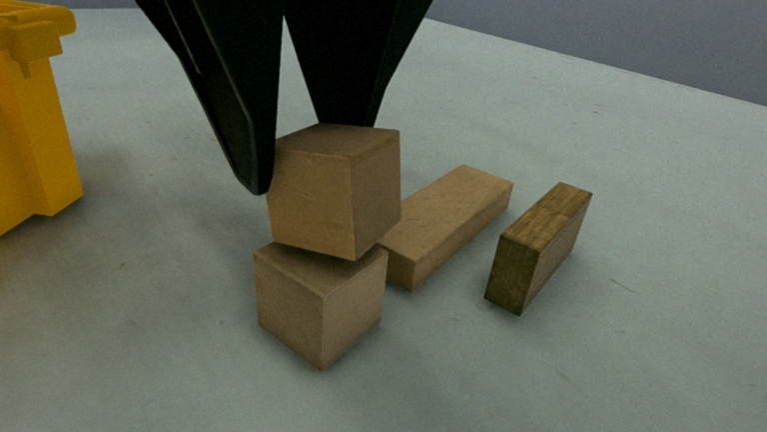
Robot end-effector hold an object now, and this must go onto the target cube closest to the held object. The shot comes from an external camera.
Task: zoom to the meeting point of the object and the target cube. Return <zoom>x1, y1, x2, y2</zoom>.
<zoom>150, 70, 450, 370</zoom>
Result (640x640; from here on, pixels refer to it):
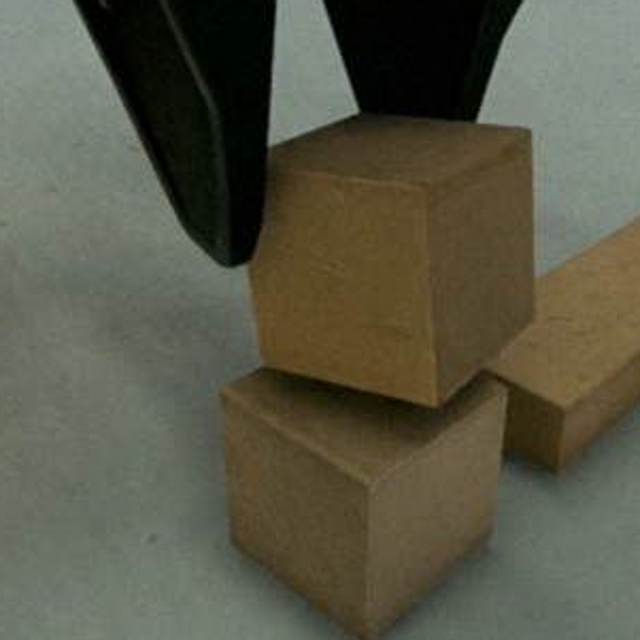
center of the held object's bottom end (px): (403, 343)
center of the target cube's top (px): (367, 386)
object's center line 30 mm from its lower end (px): (387, 143)
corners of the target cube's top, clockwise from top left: (214, 387), (366, 308), (513, 385), (368, 486)
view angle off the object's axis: 64 deg
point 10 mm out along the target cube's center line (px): (368, 327)
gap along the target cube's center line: 4 mm
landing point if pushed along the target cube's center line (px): (402, 364)
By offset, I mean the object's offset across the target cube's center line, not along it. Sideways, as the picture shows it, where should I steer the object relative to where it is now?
Further left
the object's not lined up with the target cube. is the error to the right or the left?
to the right
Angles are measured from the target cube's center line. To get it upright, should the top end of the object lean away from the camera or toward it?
toward
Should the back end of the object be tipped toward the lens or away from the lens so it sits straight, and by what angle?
Toward the lens, 7°
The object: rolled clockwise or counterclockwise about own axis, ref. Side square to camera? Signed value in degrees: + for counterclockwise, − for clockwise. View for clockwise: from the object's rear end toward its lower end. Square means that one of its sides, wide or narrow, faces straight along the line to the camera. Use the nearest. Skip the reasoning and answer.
-34
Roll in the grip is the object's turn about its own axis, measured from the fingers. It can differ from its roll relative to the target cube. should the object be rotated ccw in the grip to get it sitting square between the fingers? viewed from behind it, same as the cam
no
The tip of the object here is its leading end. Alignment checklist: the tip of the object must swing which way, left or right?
left
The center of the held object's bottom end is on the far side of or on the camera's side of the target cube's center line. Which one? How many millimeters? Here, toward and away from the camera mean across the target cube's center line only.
far side, 6 mm
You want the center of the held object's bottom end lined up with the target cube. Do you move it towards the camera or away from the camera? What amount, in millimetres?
towards, 6 mm
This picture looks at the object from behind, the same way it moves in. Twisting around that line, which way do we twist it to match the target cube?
Clockwise.
